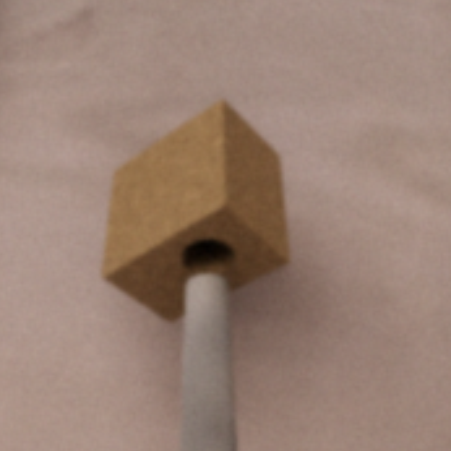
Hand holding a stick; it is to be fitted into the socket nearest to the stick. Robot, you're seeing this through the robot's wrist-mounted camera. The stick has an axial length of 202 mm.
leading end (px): (207, 285)
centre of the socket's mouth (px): (208, 257)
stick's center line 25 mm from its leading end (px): (208, 408)
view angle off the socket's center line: 48 degrees
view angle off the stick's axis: 56 degrees
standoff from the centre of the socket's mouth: 3 mm
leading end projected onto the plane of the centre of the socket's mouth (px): (207, 272)
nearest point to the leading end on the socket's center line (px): (208, 270)

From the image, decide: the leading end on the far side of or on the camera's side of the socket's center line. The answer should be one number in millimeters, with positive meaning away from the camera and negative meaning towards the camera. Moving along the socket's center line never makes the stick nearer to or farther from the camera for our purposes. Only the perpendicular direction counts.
4

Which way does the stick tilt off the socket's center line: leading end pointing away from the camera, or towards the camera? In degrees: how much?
towards, 7 degrees

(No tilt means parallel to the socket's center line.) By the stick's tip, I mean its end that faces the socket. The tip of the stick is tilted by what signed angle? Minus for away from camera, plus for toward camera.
+7°
